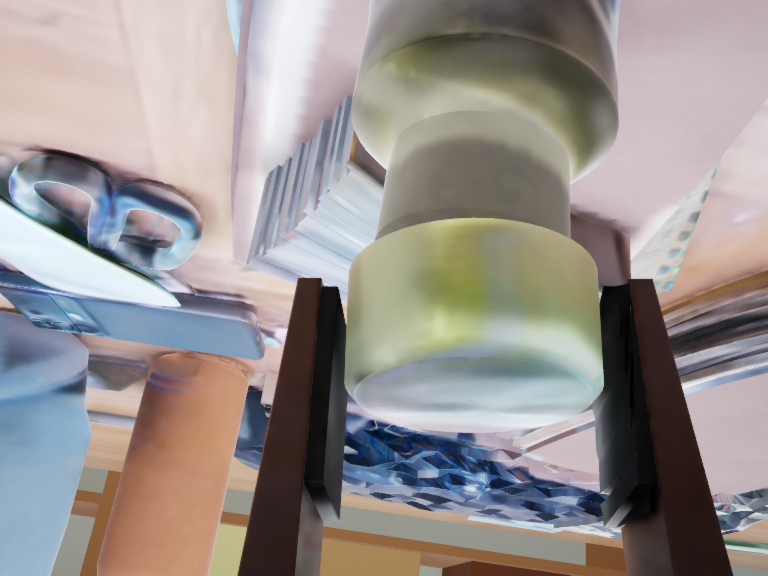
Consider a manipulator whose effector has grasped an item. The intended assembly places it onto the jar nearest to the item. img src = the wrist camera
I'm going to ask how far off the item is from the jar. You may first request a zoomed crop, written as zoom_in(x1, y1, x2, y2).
zoom_in(250, 50, 700, 500)
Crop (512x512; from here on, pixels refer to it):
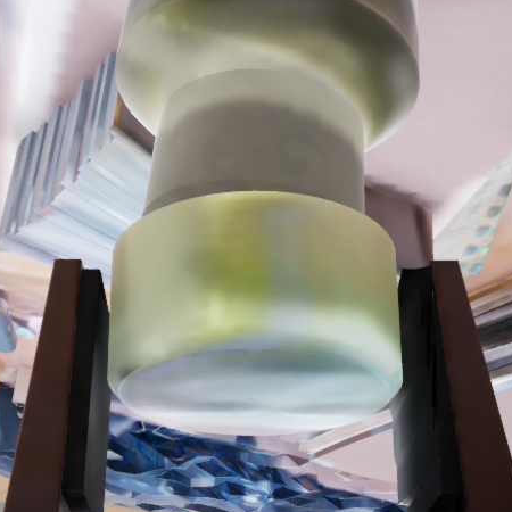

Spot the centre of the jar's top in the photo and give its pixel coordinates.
(250,237)

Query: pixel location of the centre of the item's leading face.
(251,266)

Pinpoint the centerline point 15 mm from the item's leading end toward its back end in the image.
(253,351)

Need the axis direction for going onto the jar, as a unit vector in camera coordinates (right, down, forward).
[0.12, -0.90, 0.42]

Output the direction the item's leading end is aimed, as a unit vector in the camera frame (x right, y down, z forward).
[0.03, -0.90, 0.44]

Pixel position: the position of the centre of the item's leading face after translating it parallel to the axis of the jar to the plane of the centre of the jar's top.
(254,230)

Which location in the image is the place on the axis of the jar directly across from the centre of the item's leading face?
(247,273)

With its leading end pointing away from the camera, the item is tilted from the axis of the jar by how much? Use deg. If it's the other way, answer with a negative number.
1

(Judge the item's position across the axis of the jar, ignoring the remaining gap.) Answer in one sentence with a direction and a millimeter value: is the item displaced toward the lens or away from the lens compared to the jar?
It is displaced 2.7 mm toward the lens.

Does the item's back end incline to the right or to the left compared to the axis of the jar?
Right

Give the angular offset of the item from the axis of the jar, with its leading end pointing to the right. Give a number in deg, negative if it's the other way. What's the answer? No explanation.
-5
